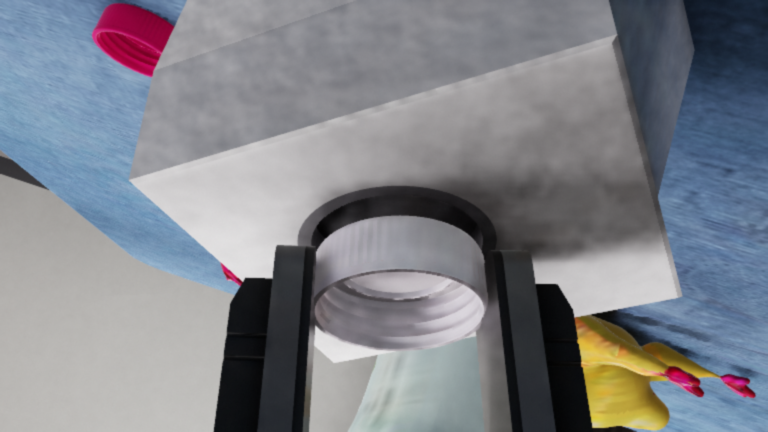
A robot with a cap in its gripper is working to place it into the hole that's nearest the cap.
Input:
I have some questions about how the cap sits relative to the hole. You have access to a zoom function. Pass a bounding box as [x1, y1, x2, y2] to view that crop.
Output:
[230, 72, 590, 432]
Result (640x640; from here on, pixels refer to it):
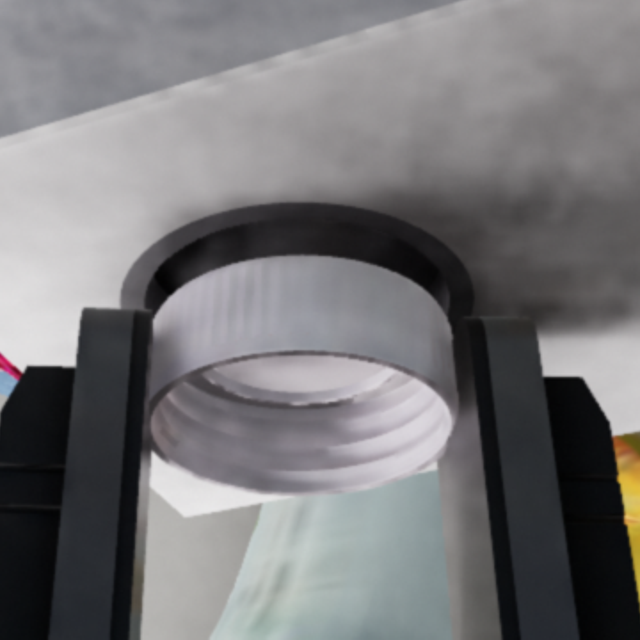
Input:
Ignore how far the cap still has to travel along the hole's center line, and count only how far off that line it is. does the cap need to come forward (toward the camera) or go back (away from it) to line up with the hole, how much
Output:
back, 1.5 mm
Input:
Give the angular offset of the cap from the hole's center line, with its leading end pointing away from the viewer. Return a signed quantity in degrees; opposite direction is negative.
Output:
-1
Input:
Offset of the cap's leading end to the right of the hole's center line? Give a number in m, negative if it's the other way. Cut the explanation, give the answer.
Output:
+0.0003
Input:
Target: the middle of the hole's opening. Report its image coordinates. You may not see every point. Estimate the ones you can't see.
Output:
[296, 309]
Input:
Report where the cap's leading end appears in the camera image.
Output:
[299, 333]
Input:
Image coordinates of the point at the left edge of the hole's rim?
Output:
[145, 311]
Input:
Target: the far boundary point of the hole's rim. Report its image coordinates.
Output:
[298, 385]
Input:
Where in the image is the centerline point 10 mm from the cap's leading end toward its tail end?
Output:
[300, 417]
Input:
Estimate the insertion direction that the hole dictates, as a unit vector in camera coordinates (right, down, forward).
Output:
[0.00, -0.82, 0.58]
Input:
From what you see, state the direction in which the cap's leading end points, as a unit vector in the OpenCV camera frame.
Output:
[0.00, -0.83, 0.56]
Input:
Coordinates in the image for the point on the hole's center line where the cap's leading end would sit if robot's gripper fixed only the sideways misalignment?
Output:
[297, 341]
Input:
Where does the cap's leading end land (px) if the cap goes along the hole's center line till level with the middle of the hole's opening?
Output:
[299, 301]
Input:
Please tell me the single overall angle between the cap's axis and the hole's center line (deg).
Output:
1 degree
